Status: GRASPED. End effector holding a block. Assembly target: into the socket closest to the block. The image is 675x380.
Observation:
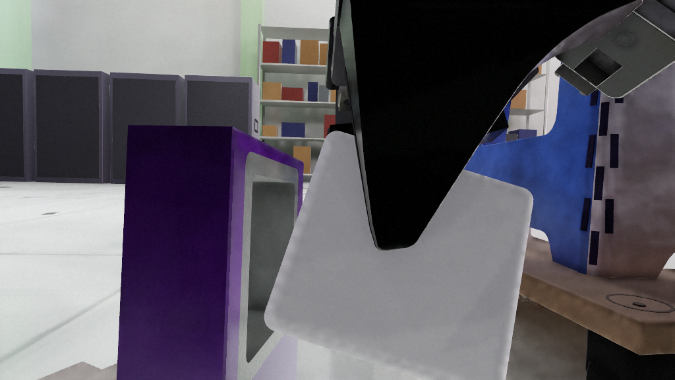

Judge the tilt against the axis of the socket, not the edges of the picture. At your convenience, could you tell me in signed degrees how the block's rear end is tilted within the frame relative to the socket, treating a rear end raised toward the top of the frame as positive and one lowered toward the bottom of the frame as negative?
-15°
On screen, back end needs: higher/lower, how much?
Higher, 15°
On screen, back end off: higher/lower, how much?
Lower, 15°
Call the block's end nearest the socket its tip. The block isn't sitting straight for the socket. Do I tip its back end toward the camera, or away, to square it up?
Toward
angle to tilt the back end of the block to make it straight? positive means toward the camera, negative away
+7°
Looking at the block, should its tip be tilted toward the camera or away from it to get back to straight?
away
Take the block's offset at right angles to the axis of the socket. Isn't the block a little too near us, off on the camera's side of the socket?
Yes
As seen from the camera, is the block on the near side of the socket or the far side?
near
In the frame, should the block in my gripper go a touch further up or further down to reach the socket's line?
down
